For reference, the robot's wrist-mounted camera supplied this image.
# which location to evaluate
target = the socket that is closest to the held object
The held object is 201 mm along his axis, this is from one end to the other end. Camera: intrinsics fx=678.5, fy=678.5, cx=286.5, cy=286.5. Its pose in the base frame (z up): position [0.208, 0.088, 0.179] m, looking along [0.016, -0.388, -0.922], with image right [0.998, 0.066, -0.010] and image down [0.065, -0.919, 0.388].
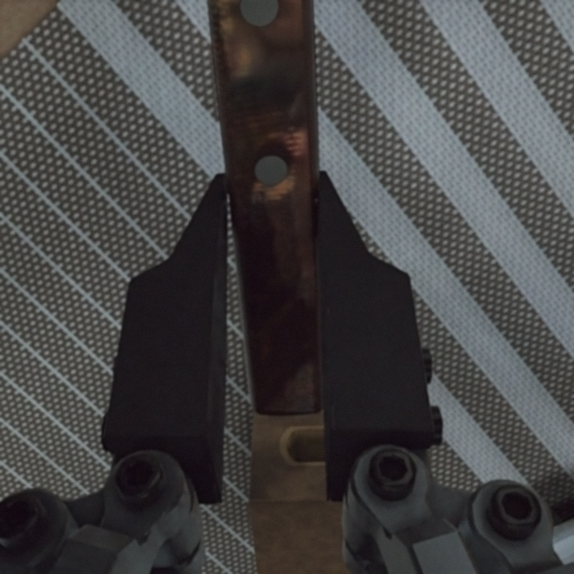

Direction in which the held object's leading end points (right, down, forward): [0.05, 0.80, 0.60]
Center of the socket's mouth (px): (324, 444)
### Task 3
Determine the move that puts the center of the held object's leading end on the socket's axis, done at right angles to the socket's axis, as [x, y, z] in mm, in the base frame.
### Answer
[8.1, 1.3, -1.8]
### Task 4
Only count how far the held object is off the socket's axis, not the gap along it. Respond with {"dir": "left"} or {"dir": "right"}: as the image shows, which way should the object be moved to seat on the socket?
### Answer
{"dir": "right"}
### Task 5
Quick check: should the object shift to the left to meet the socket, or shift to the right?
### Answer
It should shift to the right.
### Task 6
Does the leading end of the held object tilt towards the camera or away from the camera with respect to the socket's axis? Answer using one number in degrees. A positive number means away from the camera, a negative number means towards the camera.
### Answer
0.4
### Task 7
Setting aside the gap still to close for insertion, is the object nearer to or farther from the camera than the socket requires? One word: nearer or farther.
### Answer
nearer
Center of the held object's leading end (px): (289, 404)
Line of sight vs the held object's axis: 43.0°
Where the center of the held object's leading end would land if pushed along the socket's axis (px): (291, 451)
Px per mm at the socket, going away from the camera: 3.1
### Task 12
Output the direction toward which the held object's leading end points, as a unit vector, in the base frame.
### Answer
[0.11, -0.96, -0.25]
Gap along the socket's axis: 17 mm
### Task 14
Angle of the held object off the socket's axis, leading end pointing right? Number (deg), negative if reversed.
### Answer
0.4
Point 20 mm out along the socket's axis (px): (323, 388)
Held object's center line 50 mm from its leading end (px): (277, 222)
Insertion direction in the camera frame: [0.04, 0.80, 0.60]
